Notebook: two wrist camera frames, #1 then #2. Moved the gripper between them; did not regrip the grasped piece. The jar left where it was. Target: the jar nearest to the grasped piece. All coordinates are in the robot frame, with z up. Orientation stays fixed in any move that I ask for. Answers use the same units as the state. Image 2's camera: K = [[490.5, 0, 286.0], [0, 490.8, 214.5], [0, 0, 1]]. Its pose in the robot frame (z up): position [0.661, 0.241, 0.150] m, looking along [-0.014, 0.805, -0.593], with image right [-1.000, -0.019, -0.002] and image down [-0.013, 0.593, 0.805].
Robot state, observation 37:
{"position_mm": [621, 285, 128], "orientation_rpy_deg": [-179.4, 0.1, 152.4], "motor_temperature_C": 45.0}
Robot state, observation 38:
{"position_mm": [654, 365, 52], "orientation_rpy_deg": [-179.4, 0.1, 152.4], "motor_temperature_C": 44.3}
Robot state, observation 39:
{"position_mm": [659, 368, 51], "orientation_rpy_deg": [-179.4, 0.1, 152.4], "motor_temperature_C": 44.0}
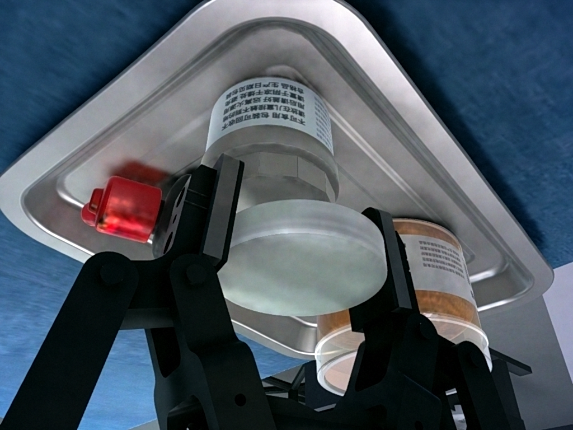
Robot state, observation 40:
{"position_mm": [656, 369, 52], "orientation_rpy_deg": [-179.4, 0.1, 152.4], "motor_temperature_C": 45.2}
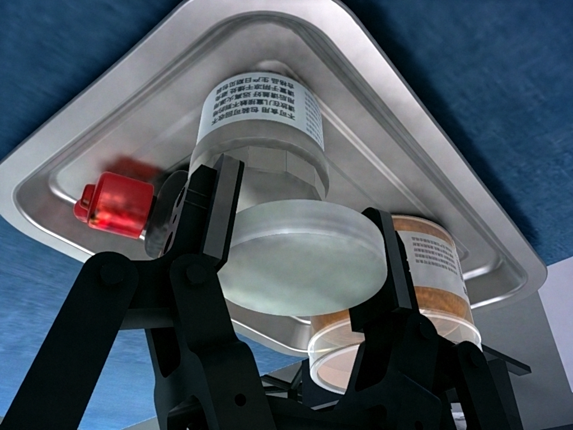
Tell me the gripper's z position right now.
52

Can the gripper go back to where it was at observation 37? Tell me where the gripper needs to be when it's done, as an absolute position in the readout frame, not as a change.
[621, 285, 128]
